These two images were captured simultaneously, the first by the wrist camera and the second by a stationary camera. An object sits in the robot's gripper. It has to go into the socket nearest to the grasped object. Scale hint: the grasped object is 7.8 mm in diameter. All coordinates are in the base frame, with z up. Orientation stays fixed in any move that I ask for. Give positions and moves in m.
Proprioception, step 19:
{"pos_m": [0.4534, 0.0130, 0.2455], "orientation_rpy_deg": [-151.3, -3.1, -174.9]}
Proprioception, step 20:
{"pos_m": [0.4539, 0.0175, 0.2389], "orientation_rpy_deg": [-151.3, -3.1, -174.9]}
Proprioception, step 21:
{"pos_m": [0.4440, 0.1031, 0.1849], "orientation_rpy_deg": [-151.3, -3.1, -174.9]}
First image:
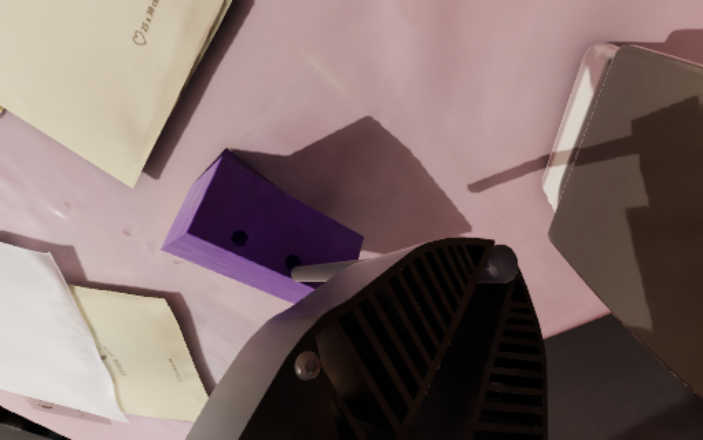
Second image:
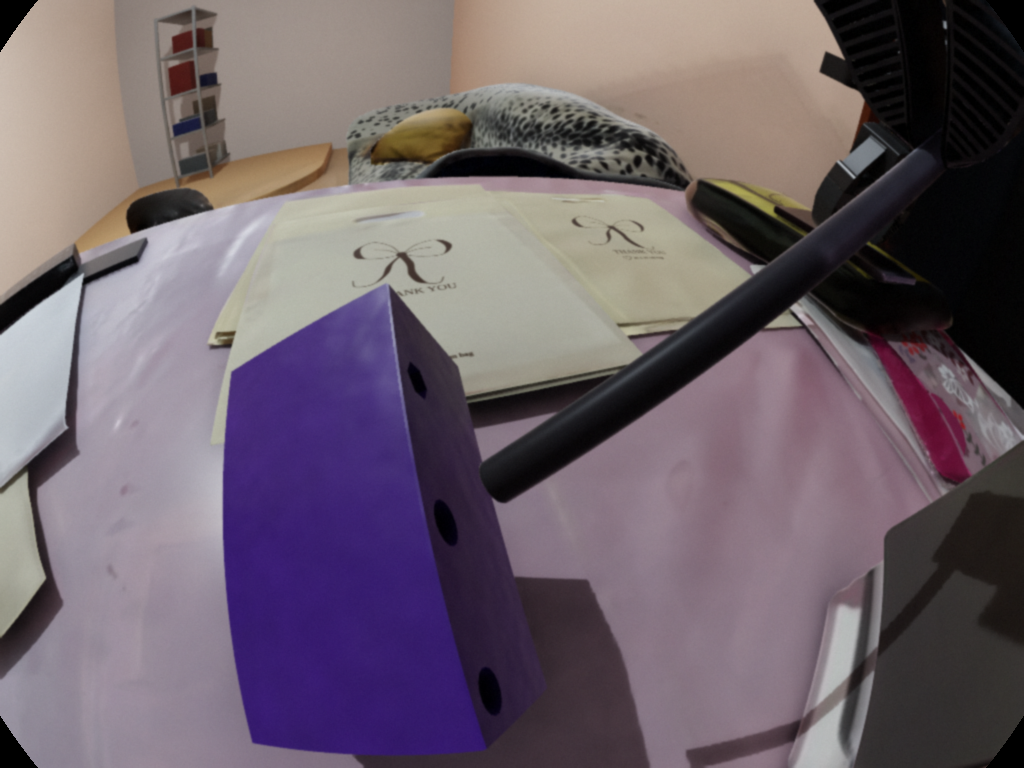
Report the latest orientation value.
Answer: [-151.3, -3.1, -174.9]
